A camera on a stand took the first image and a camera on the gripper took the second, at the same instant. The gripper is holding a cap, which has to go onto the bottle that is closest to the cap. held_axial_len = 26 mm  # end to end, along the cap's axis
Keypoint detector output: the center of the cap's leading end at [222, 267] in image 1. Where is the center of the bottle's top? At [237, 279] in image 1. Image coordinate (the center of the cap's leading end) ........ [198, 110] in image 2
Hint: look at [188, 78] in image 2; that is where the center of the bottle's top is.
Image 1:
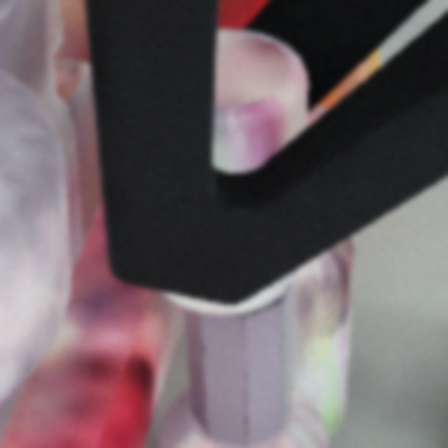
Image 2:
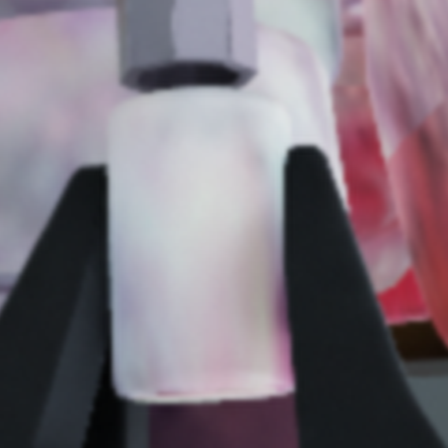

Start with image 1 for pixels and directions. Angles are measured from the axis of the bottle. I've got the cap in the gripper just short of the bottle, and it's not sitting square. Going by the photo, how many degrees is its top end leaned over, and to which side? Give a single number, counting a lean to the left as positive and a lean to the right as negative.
-2°

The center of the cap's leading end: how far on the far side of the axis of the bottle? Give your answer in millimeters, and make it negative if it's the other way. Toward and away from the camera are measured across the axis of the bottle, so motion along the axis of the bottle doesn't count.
-0.6

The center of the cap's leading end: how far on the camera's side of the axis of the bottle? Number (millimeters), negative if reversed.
0.6
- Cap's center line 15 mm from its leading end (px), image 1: [221, 159]
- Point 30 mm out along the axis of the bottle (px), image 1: [230, 52]
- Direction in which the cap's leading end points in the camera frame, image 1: [0.07, 0.72, 0.69]
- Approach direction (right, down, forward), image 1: [0.10, 0.72, 0.69]
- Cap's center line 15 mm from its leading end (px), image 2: [204, 271]
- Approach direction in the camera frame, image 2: [-0.05, -0.98, 0.20]
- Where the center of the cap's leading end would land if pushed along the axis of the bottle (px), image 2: [196, 82]
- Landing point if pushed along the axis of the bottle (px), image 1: [222, 283]

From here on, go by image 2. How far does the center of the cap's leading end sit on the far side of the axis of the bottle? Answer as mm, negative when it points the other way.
1.6

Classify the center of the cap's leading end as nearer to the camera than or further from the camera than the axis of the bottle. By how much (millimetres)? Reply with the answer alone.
1.6 mm further
